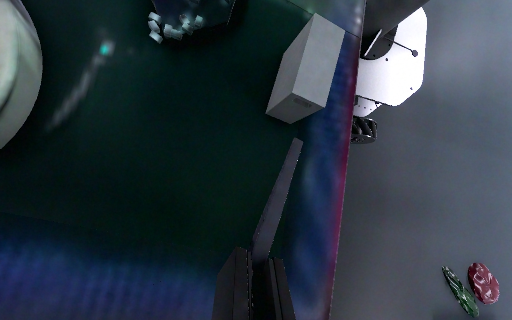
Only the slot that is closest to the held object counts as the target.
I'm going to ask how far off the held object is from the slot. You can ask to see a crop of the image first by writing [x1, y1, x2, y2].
[250, 60, 390, 200]
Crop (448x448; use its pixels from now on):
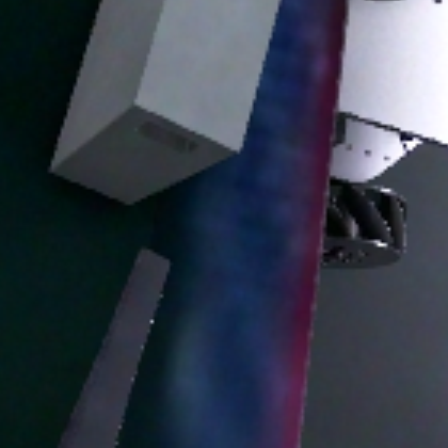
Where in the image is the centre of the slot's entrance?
(167,138)
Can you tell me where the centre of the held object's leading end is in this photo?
(155,255)
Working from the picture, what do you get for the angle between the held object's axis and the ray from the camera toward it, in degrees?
74
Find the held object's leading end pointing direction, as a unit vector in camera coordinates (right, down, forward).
[0.36, -0.93, 0.11]
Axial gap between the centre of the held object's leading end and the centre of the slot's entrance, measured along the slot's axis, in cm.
2.27 cm
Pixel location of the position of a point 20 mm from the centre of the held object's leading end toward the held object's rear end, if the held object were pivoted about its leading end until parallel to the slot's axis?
(129,352)
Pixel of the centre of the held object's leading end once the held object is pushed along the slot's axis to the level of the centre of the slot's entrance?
(184,151)
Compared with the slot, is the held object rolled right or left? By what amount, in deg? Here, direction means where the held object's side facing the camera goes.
Can't tell exactly from this view: probably between 8° right and 39° right. A closer look or another angle would help.
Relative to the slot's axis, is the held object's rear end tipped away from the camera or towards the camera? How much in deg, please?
1° away
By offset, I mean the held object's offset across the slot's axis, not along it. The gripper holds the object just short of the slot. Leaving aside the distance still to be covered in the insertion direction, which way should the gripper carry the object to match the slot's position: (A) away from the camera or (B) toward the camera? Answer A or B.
B
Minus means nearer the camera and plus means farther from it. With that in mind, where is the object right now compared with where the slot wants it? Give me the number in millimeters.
+3.9 mm
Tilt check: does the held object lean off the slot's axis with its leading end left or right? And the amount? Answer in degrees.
4° right
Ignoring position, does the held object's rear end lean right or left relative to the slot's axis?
left
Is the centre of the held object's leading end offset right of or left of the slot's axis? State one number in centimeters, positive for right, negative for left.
+0.41
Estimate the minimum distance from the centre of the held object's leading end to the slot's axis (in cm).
0.57
